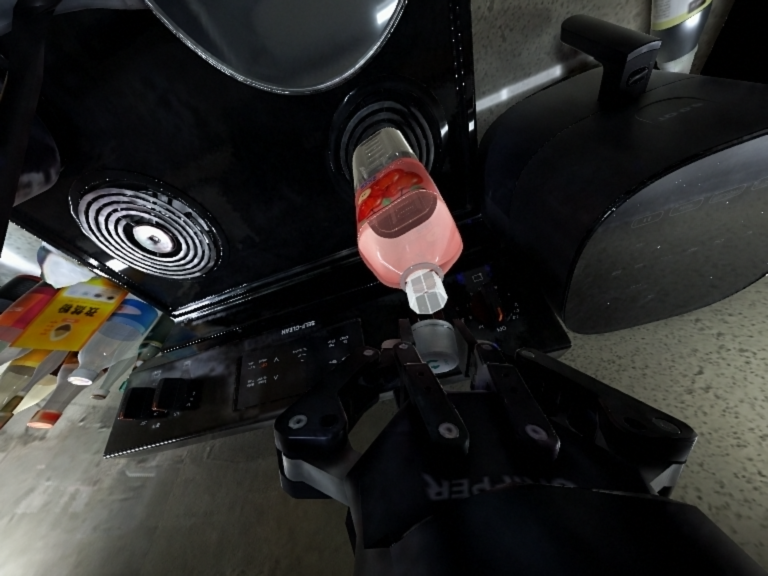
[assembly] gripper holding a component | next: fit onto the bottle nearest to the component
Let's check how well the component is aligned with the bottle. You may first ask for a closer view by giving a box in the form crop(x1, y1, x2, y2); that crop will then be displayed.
crop(360, 250, 500, 390)
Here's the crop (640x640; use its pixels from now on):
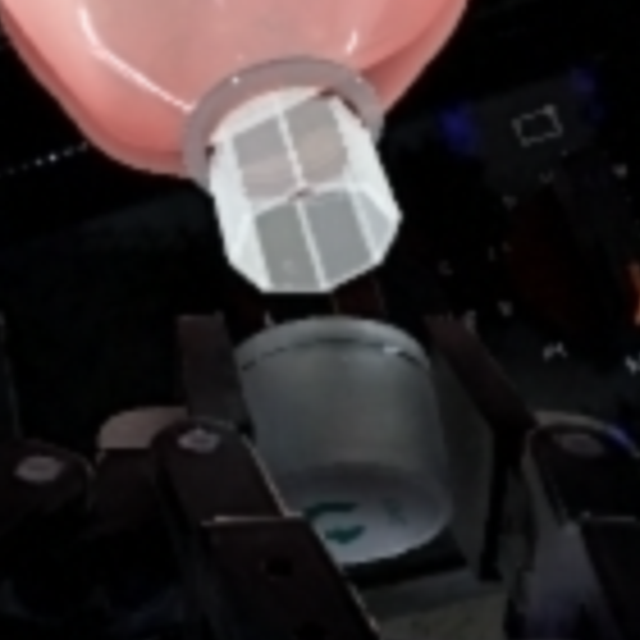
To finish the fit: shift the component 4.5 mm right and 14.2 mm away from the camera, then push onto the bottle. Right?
No. That move goes the wrong way. Tilt the component's back end 6 degrees right, pivoting on its leading end. Move the component 4.5 mm right and 14.2 mm toward the camera. Then guide it straight on.
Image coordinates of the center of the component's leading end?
(322, 375)
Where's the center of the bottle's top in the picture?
(313, 241)
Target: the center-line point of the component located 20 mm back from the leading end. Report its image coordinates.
(341, 499)
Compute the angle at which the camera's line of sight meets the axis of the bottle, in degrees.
52 degrees
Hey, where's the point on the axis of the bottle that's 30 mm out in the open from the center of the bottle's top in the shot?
(367, 413)
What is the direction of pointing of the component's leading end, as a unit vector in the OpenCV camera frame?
[0.00, -0.73, 0.69]
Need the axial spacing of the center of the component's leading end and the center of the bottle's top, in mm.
14.0 mm
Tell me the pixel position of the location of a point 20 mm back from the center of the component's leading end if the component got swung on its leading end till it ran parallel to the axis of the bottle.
(357, 497)
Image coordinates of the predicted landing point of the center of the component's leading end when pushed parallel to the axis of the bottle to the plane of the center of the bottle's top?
(301, 302)
